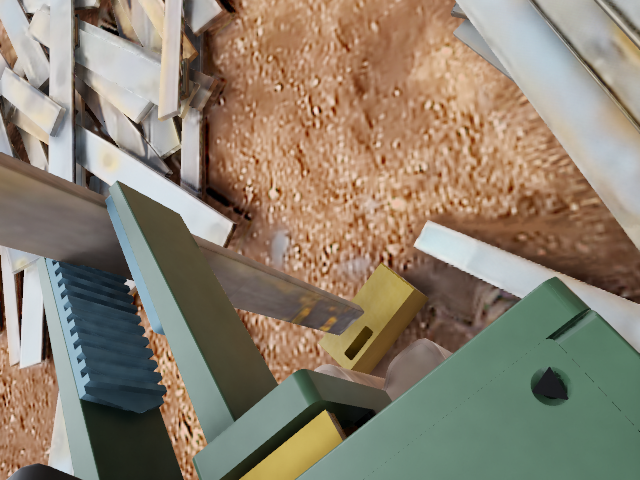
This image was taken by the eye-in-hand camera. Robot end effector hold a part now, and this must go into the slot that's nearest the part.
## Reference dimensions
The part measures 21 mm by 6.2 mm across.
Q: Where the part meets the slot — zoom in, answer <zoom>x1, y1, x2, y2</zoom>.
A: <zoom>260, 250, 390, 380</zoom>
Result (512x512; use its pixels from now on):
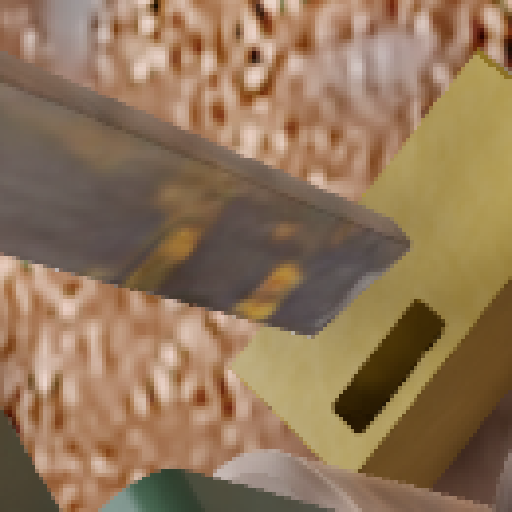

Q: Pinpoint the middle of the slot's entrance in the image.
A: (388, 366)

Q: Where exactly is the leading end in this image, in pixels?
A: (349, 277)

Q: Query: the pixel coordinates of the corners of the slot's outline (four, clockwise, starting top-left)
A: (417, 295), (449, 324), (360, 437), (329, 407)

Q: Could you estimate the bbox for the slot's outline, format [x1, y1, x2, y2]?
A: [329, 295, 449, 437]

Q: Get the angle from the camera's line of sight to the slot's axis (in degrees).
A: 24 degrees

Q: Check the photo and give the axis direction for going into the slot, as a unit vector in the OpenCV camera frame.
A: [0.45, 0.29, 0.84]

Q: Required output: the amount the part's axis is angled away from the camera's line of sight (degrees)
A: 24 degrees

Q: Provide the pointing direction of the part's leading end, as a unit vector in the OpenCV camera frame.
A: [0.43, 0.27, 0.86]

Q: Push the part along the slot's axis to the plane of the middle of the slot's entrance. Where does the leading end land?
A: (379, 288)

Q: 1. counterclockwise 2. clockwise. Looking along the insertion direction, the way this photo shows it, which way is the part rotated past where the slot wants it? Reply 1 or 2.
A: 2

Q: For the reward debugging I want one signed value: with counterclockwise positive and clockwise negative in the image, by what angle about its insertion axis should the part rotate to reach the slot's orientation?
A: 10°

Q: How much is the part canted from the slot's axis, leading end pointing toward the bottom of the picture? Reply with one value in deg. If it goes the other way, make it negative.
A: -1

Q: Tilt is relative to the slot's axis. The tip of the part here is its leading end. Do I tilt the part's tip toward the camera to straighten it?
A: Yes.

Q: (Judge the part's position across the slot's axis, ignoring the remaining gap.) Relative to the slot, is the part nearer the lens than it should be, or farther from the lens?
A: Farther

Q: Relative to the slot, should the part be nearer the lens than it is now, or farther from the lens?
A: Nearer
